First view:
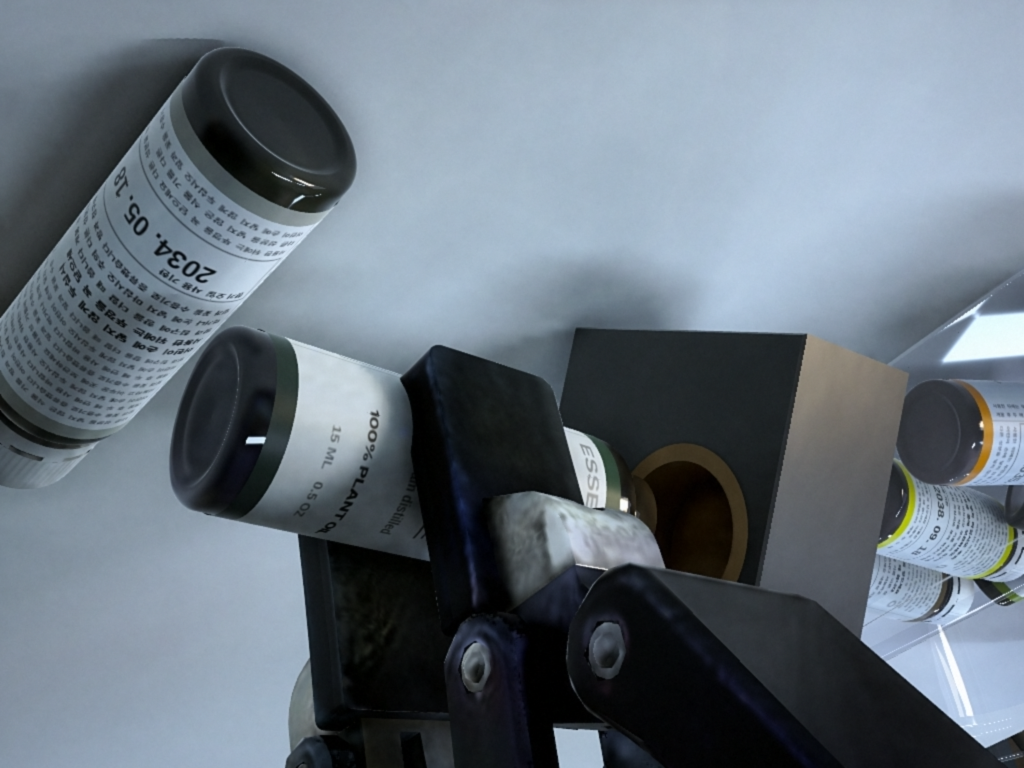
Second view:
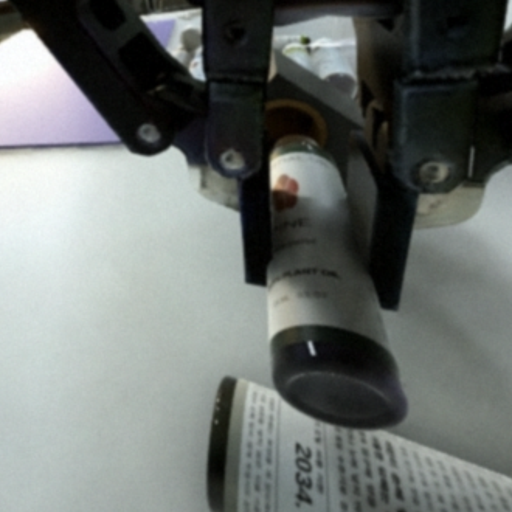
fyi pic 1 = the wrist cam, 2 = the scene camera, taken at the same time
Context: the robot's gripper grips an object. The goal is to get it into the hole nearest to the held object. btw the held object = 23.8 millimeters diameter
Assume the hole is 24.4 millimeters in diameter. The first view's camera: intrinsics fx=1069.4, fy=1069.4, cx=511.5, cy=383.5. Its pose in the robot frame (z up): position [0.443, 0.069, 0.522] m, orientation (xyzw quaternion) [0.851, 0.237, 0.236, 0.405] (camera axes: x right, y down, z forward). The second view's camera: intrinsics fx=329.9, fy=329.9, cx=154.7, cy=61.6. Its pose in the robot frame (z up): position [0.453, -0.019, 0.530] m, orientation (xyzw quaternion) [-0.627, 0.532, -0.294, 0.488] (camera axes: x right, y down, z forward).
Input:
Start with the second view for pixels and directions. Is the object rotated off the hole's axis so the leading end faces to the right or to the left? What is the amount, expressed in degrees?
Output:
1° right
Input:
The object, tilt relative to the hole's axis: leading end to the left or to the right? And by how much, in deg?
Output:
1° right
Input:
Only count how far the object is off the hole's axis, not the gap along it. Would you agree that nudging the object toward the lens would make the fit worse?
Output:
No
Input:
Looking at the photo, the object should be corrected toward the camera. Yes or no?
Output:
Yes
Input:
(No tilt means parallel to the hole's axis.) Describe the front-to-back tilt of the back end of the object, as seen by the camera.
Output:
Leaning away from the camera
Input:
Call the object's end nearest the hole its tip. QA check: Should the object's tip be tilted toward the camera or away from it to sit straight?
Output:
The tip should be tilted 4° away from the camera.
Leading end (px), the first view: (620, 523)
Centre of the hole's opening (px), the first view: (673, 536)
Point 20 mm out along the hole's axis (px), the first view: (580, 518)
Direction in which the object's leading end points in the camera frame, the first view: [0.78, 0.27, 0.56]
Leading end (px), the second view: (296, 151)
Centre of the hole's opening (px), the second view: (284, 133)
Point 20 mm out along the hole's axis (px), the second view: (290, 167)
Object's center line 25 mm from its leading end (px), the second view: (305, 206)
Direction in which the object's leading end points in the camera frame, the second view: [0.26, -0.44, 0.86]
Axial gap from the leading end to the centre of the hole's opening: 7.6 mm
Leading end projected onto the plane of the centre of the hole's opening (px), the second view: (293, 139)
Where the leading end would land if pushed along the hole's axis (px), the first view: (654, 529)
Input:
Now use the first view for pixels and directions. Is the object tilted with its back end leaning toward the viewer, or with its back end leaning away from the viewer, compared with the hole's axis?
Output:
Away
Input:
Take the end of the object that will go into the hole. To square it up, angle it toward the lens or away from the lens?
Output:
Away from the lens
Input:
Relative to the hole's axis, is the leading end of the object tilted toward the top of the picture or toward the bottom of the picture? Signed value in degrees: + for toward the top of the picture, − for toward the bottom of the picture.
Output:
-3
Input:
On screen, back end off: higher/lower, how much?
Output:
Higher, 3°
